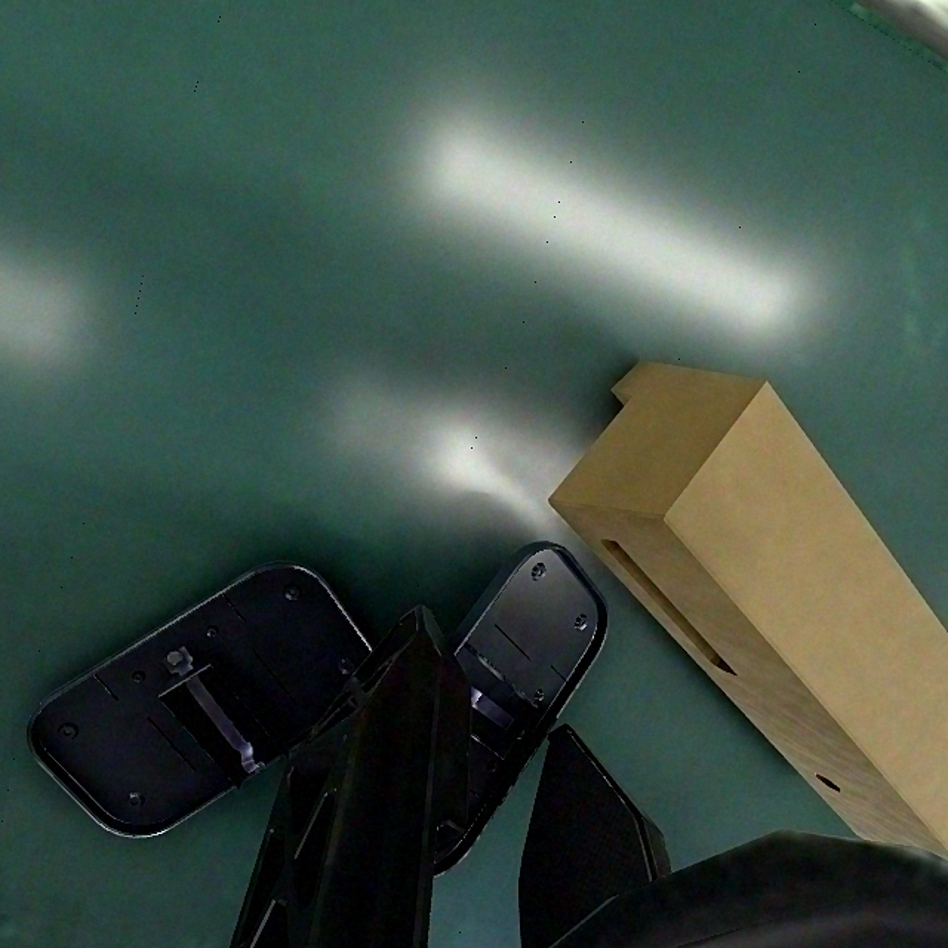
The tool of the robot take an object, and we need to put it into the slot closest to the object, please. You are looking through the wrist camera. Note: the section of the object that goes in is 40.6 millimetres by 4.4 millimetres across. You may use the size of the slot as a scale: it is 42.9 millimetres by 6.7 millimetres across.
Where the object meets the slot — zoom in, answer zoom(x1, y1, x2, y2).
zoom(280, 290, 740, 750)
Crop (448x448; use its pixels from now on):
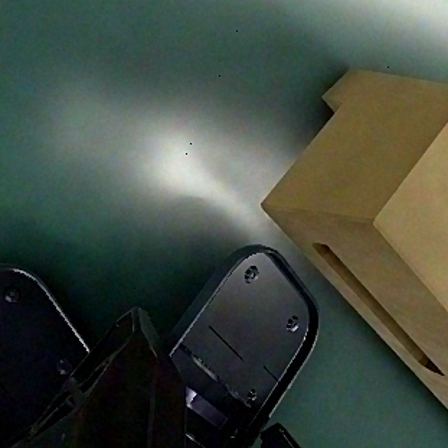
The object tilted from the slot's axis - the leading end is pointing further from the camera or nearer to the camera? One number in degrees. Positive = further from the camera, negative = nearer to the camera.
0
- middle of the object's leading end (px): (293, 275)
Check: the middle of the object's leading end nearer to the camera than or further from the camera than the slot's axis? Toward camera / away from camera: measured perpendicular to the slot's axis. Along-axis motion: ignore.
further
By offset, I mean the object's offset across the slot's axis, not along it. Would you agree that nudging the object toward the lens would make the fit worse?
No
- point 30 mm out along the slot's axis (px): (292, 430)
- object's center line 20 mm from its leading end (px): (242, 349)
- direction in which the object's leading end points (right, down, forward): [0.59, -0.76, 0.27]
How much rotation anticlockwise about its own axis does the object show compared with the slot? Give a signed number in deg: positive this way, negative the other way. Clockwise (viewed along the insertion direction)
-20
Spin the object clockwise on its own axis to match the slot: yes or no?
no
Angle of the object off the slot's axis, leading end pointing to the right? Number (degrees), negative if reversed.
-3
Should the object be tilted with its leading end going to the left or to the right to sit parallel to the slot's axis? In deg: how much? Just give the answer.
3° right
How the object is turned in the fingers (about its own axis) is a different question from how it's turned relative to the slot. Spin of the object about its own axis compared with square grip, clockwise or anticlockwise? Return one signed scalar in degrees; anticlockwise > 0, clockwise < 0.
-21
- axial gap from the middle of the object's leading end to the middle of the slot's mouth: 3 mm
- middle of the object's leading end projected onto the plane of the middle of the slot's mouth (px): (300, 265)
